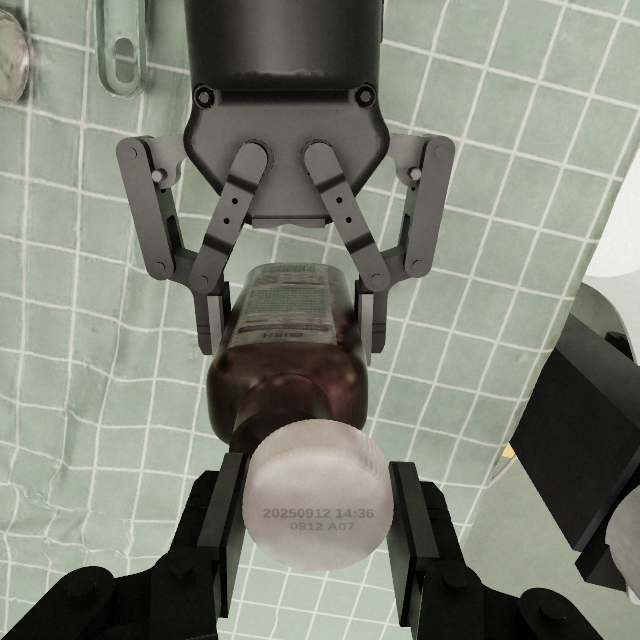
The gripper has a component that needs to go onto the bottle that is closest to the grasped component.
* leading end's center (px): (318, 478)
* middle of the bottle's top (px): (282, 454)
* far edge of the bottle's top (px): (281, 498)
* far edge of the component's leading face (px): (315, 534)
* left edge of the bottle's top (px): (228, 453)
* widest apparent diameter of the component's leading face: 142 px
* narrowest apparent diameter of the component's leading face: 115 px
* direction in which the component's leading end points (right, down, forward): [0.01, -0.37, 0.93]
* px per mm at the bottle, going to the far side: 2.6
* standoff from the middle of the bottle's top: 14.7 mm
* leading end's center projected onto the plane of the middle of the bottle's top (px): (317, 449)
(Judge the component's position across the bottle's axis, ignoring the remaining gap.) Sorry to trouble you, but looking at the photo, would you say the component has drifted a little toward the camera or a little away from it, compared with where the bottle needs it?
toward
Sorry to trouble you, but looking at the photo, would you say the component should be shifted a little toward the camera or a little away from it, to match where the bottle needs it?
away
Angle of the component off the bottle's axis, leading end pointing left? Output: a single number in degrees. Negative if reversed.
-1
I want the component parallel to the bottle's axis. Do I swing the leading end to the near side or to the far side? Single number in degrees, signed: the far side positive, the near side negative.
0
